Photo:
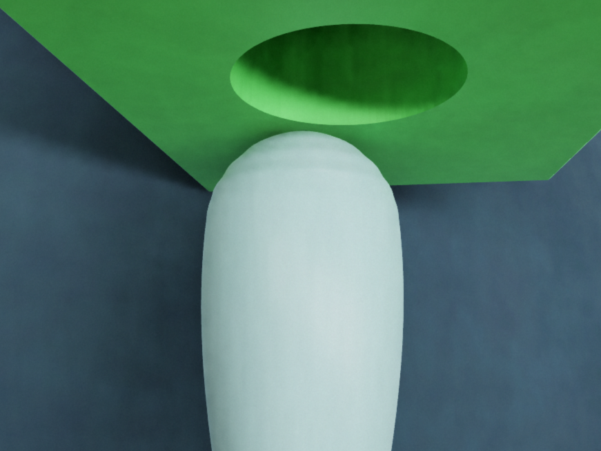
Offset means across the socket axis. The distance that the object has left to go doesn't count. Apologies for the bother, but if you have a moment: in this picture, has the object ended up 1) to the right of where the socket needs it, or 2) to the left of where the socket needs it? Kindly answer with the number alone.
2
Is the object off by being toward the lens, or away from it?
Away from the lens, 20.7 mm.
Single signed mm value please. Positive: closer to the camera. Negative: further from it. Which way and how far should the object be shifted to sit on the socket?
20.7
